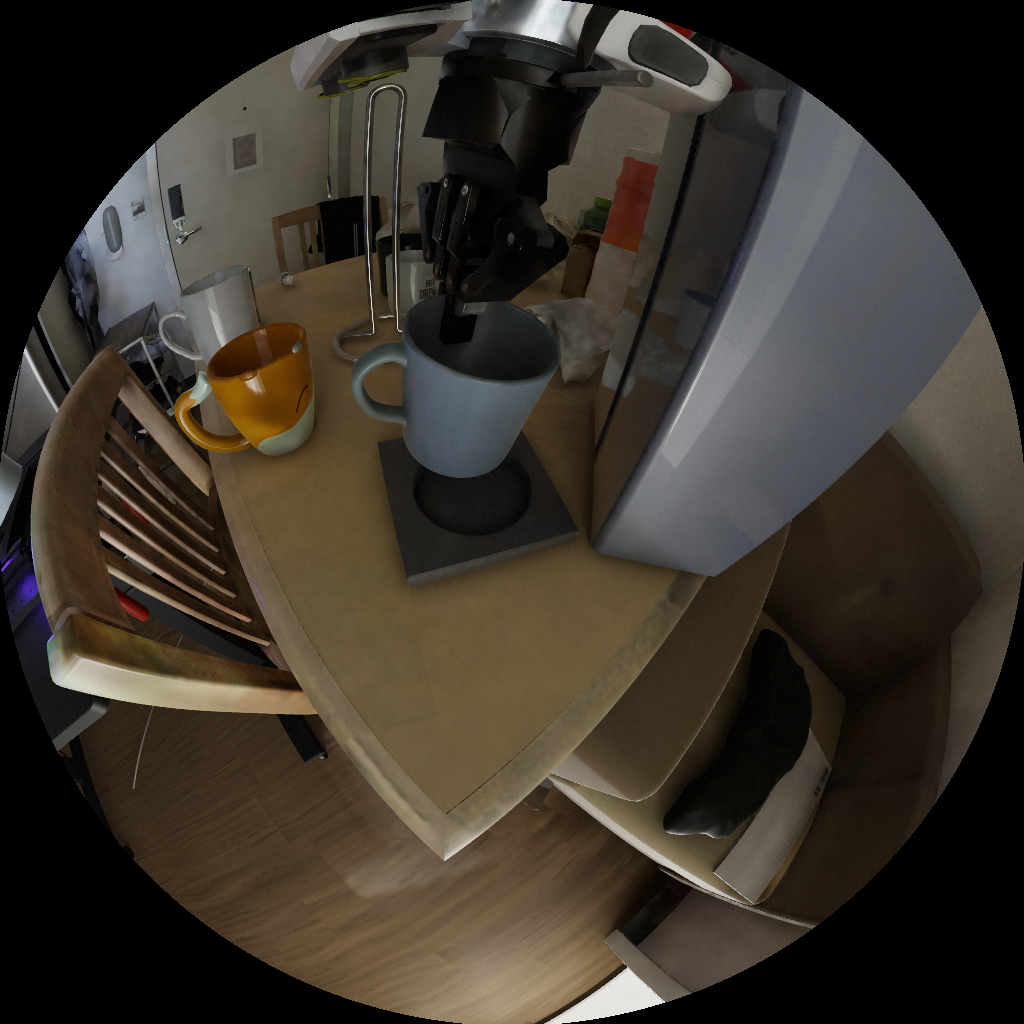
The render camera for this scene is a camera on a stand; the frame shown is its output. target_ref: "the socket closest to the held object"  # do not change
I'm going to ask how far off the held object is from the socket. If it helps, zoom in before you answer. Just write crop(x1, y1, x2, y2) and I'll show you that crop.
crop(260, 290, 620, 650)
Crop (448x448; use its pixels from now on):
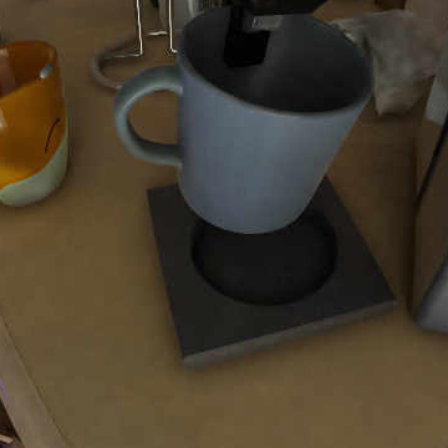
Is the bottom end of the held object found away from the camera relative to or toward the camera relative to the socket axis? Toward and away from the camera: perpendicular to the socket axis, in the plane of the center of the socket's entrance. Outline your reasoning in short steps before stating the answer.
Bottom at (245, 178), socket at (264, 241)
Gap along the axis ≈ 20.5 mm
Pushed straight in, it lands at (244, 203)
Its miss has a component of 37.1 px away from the camera
Scale that way ≈ 1.26 px/mm
Offset = 37.1 / 1.26 = 29.4 mm
So: Away
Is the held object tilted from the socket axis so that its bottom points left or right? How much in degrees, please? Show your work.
Bottom at (245, 178)
50 mm back along its center line: (262, 113)
If it were straight, that would be at (248, 105)
The difference has a component of 14.6 px right
At about 2.01 px/mm, that's 14.6 / 2.01 = 7.3 mm
Its rear end leans asin(7.3 / 50) = 8° that way, so its bottom points left
So: Left, 8°
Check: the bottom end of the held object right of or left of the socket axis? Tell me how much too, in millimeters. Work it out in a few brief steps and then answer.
Bottom at (245, 178), socket at (264, 241)
Gap along the axis ≈ 20.5 mm
Pushed straight in, it lands at (244, 203)
Its miss has a component of 22.4 px left
Scale that way ≈ 1.69 px/mm
Offset = 22.4 / 1.69 = 13.3 mm
So: Left, 13.3 mm
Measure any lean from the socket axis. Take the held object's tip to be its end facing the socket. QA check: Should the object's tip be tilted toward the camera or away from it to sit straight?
The tip should be tilted 6° toward the camera.
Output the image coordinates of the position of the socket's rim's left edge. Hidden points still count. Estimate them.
(190, 238)
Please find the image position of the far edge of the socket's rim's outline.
(266, 189)
